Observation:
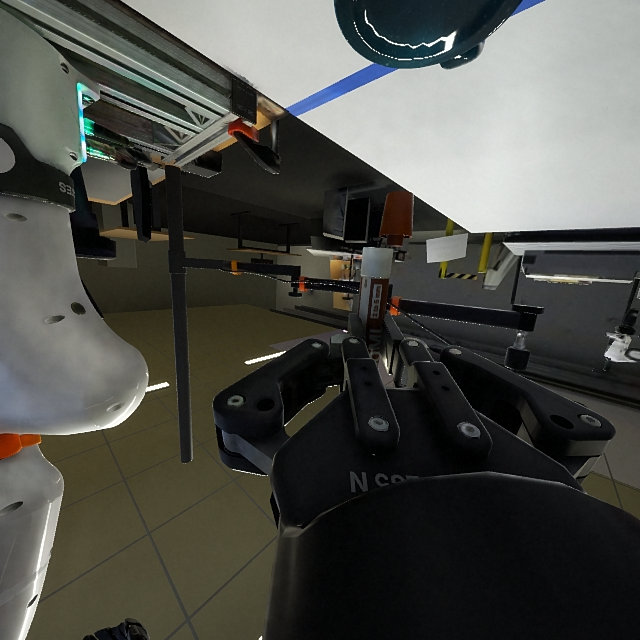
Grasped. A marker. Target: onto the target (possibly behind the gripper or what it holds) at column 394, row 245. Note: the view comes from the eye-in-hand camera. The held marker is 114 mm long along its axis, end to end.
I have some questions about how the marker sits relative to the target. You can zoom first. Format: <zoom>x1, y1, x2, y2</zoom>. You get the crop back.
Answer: <zoom>350, 210, 450, 310</zoom>
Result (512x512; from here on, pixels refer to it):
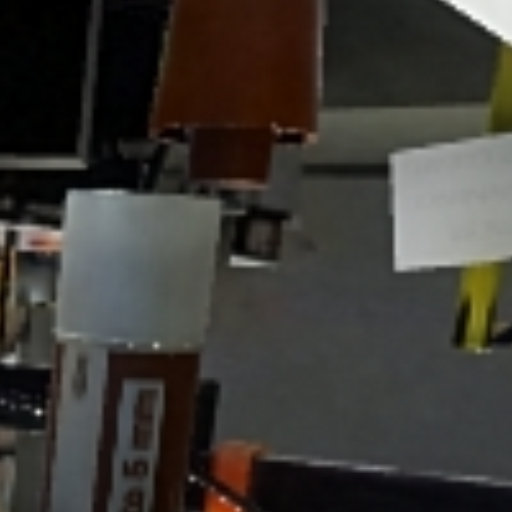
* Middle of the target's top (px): [226, 184]
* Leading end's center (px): [144, 193]
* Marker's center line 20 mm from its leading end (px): [125, 365]
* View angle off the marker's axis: 90°
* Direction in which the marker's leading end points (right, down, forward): [0.05, -0.96, -0.27]
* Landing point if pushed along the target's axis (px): [145, 181]
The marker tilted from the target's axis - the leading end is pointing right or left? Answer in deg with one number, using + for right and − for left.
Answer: 0
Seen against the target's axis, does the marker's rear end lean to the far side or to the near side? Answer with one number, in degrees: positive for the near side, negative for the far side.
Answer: -5
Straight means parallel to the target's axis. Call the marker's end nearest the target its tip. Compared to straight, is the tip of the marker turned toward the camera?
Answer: Yes
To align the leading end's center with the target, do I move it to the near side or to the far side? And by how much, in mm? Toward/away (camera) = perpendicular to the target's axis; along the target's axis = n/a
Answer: Unclear from this view: probably between 10 mm to the near side and 13 mm to the far side. A closer look or another angle would help.
